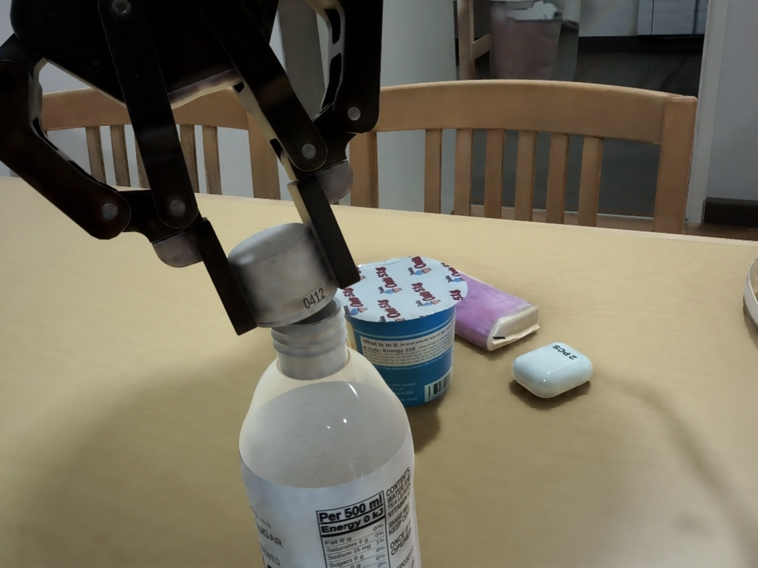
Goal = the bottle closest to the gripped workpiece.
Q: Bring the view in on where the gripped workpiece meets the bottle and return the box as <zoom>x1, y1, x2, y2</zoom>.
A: <zoom>230, 220, 380, 370</zoom>
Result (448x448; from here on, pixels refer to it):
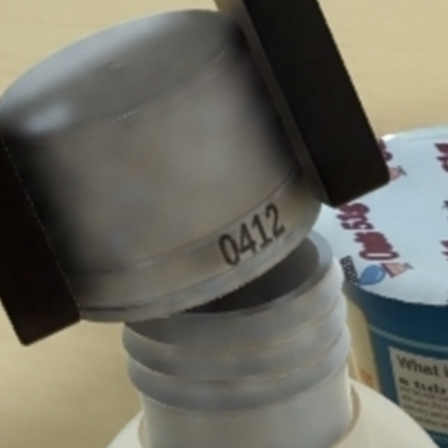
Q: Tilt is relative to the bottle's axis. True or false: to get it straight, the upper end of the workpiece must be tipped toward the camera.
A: True
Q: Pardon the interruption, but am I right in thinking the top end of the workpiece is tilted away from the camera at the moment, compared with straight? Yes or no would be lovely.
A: Yes
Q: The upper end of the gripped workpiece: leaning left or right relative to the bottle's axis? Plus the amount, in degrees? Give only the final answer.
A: 13° left
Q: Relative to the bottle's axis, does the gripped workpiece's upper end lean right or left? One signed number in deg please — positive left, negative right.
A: 13
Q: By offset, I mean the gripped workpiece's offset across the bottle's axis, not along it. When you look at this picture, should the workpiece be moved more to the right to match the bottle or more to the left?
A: right
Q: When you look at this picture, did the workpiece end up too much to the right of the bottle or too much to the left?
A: left
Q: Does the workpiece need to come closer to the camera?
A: No.
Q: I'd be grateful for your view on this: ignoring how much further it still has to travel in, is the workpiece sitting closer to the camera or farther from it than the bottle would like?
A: closer
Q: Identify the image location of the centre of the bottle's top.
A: (226, 266)
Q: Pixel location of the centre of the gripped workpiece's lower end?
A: (189, 245)
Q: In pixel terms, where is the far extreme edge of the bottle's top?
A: (218, 219)
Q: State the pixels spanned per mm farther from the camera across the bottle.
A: 4.0
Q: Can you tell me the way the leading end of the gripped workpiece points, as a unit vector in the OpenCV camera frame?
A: [0.31, 0.85, 0.42]
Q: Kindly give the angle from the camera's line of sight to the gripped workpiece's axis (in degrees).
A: 66
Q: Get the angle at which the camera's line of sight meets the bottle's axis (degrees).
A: 62
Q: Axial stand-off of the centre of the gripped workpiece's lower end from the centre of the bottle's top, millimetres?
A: 5 mm
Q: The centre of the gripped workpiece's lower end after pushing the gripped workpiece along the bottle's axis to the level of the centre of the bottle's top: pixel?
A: (195, 286)
